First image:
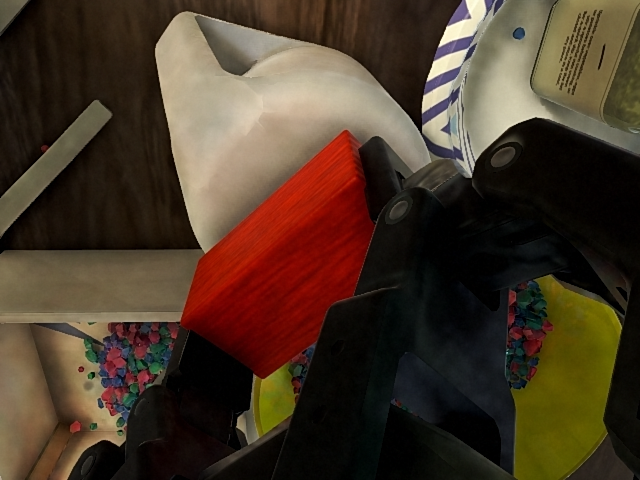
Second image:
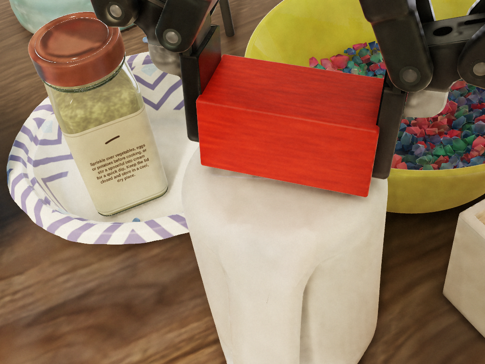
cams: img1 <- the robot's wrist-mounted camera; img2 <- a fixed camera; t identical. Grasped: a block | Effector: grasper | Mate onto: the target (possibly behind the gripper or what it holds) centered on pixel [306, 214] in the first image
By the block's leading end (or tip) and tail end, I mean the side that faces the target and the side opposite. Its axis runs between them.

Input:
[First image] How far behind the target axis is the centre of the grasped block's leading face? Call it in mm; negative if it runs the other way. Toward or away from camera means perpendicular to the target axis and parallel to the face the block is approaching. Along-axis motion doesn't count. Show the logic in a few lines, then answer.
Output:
The first image: leading end at (302, 230), target at (306, 214)
The second image: leading end at (291, 154), target at (283, 165)
Let g be the gap along the axis, d the offset away from the first image's camera, and s the offset to the right in the first image
s ≈ -1.1 mm
In the first image it looks 4.6 mm out along the axis: 0.39 g + 0.92 d + 0.01 s = 4.6
In the second image it looks 3.6 mm out along the axis: 0.69 g + 0.33 d + 0.64 s = 3.6
Solving: g = 4.8 mm, d = 3.0 mm
=> 3.0
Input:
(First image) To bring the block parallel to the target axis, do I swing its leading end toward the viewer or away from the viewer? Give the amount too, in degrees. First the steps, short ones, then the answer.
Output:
Leading end at (302, 230)
20 mm back along its center line: (303, 270)
If it were straight, that would be at (302, 262)
The difference has a component of 7.8 px away from the viewer
At about 3.39 px/mm, that's 7.8 / 3.39 = 2.3 mm
Its tail end leans asin(2.3 / 20) = 7° that way, so its leading end points toward the viewer
=> away, 7°
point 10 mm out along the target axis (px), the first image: (306, 228)
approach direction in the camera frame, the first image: [-0.03, -0.43, 0.90]
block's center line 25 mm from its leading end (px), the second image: (293, 99)
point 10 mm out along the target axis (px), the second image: (281, 146)
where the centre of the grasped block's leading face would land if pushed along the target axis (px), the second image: (291, 164)
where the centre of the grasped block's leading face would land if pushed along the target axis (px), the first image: (302, 223)
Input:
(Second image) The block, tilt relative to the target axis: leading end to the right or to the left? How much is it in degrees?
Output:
left, 6°
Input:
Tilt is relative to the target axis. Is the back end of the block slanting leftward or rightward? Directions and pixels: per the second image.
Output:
It slants rightward.
